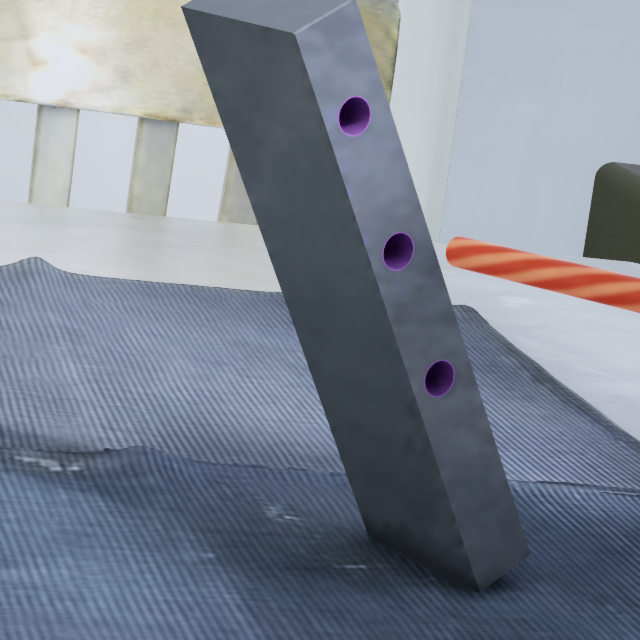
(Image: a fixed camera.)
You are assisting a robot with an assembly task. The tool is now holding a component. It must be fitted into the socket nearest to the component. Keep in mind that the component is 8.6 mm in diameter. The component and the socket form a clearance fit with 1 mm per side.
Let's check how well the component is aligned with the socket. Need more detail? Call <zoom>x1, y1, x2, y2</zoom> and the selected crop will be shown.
<zoom>340, 110, 550, 320</zoom>
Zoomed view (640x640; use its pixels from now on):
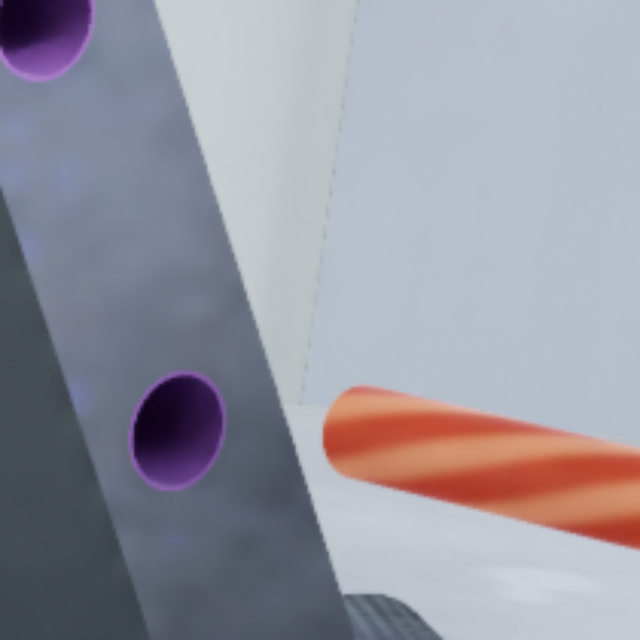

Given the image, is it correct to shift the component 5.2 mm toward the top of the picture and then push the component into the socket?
Not yet. That move goes the wrong way. Swing the component's tail end 3° toward the bottom of the picture, pivoting on its leading end. Move the component 5.2 mm toward the bottom of the picture. Then slide it straight in.

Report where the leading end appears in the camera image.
(356, 430)

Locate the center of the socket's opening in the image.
(177, 430)

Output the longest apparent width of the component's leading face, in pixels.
95 px

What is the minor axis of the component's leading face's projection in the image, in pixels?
71 px

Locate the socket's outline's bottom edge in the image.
(159, 484)

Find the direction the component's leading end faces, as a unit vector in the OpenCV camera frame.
[-0.59, -0.18, 0.78]

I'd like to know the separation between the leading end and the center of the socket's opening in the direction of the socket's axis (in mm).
23.6 mm

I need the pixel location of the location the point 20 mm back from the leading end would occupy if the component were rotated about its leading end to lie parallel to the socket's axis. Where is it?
(499, 478)

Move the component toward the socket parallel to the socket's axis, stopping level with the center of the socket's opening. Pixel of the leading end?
(194, 377)

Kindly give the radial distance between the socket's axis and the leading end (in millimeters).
5.2 mm
